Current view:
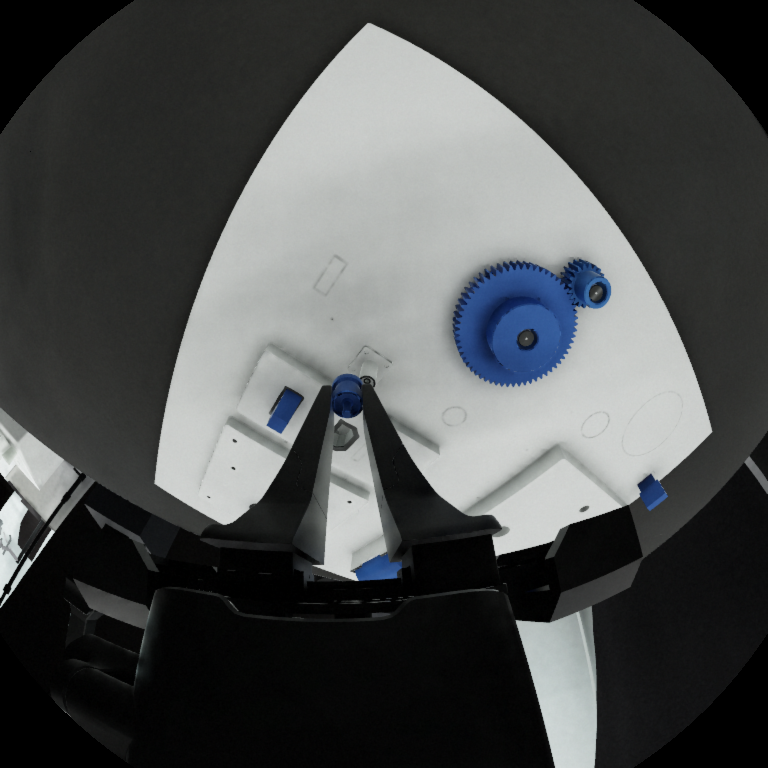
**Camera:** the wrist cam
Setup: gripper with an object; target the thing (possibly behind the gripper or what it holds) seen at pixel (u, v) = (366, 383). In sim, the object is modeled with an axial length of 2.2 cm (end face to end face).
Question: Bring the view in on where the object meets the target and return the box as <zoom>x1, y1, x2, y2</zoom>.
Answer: <zoom>300, 350, 400, 450</zoom>
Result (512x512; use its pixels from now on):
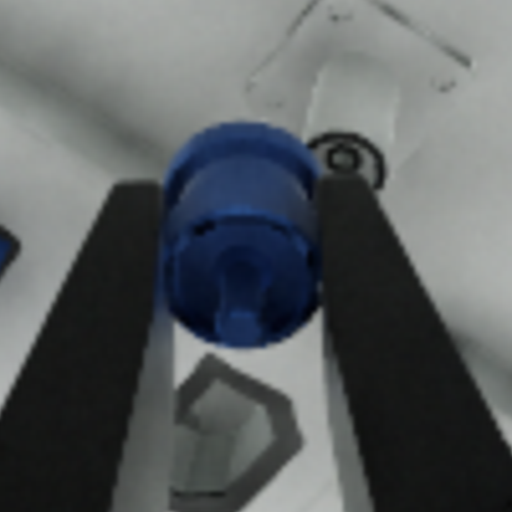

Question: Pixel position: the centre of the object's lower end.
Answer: (245, 192)

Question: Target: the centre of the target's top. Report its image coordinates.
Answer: (341, 173)

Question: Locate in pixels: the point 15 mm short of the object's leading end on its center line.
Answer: (242, 281)

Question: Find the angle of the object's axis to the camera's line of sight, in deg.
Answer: 29°

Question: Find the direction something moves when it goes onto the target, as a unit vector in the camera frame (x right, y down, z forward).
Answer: [0.06, -0.53, 0.84]

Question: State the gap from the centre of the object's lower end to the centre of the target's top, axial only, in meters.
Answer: 0.0056 m

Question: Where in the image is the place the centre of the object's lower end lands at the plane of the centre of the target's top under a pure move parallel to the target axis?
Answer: (254, 158)

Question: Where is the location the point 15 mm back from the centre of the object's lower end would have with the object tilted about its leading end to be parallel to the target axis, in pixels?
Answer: (217, 292)

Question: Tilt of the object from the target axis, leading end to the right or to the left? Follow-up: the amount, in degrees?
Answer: Left, 7°

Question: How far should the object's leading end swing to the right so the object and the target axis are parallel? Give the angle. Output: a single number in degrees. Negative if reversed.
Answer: 7

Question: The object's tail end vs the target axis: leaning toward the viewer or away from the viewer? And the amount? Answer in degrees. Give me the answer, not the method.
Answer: Toward, 6°

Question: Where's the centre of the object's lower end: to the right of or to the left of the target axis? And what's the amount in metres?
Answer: Left, 0.0080 m

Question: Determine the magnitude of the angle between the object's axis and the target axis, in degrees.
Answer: 9°
